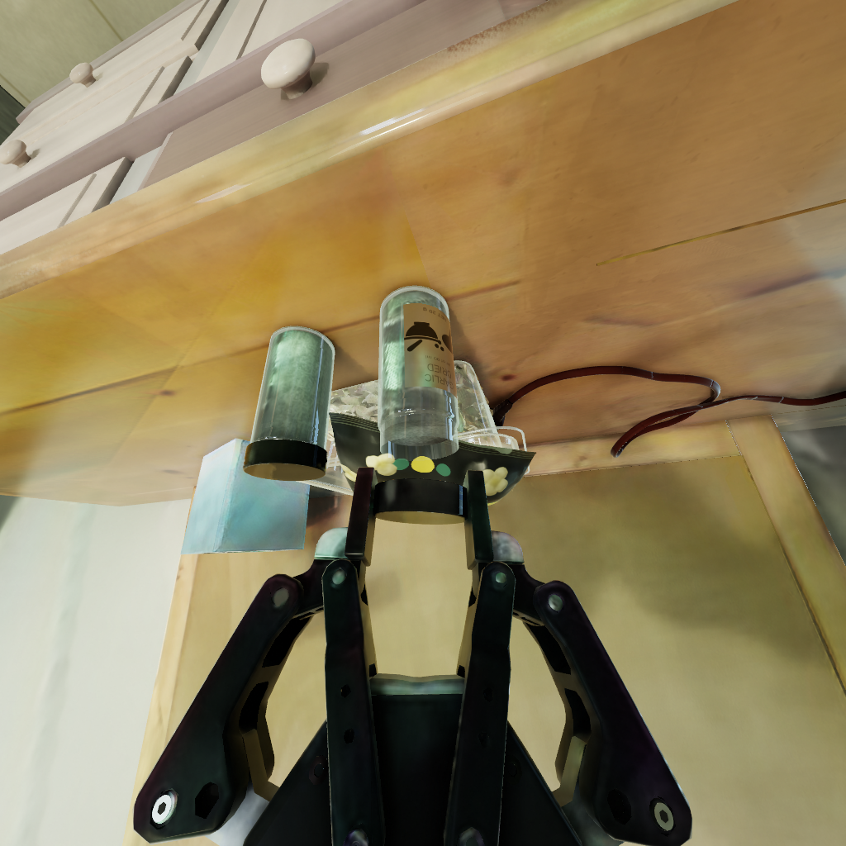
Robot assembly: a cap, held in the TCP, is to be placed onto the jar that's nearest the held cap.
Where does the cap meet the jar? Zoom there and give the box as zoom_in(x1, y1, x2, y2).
zoom_in(330, 400, 480, 550)
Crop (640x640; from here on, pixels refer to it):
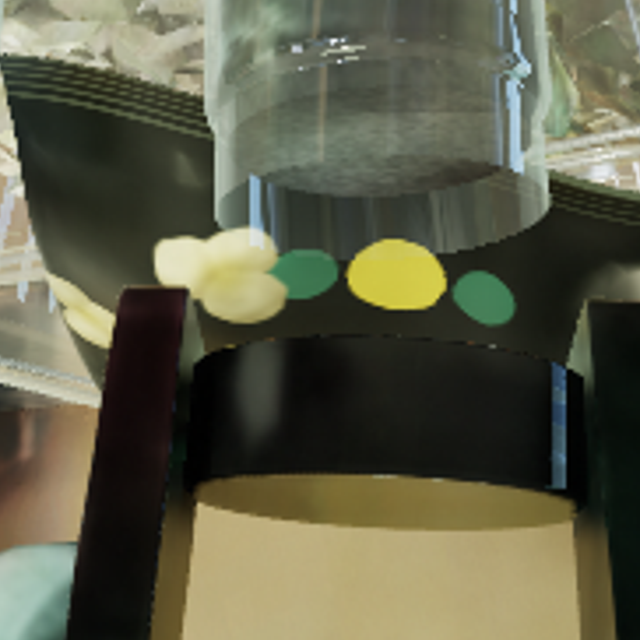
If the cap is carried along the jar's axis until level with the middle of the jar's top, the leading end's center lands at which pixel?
(381, 148)
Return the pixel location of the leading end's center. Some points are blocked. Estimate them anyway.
(391, 385)
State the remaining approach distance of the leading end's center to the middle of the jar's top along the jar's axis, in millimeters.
28.3 mm
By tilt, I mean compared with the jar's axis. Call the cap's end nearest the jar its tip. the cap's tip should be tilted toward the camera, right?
yes
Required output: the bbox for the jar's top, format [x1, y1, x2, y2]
[226, 86, 533, 196]
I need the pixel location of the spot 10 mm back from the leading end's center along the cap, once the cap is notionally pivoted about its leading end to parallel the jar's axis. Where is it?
(394, 477)
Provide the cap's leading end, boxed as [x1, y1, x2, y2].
[190, 333, 592, 424]
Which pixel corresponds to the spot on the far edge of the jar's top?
(382, 196)
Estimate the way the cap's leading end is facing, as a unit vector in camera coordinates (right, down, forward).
[0.05, -0.90, 0.42]
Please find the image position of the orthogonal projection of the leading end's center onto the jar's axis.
(389, 384)
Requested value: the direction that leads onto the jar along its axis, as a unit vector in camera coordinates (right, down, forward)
[-0.04, -0.92, 0.39]
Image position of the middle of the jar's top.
(380, 147)
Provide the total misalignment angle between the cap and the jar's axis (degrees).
5
